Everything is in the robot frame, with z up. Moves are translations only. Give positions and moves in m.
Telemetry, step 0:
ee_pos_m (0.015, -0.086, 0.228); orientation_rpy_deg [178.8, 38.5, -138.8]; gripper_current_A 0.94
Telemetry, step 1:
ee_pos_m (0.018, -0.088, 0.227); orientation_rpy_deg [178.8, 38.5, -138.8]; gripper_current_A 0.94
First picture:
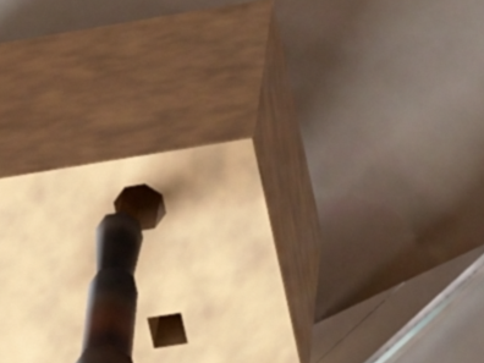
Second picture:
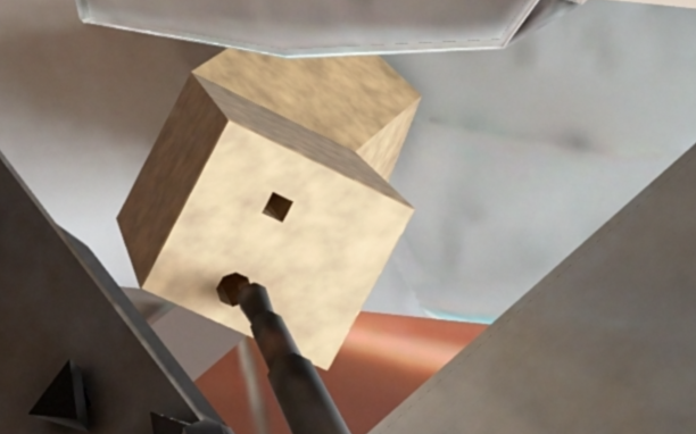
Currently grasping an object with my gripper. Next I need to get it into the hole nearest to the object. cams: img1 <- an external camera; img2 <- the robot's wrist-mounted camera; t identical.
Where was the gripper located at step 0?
(0.015, -0.086, 0.228)
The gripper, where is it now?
(0.018, -0.088, 0.227)
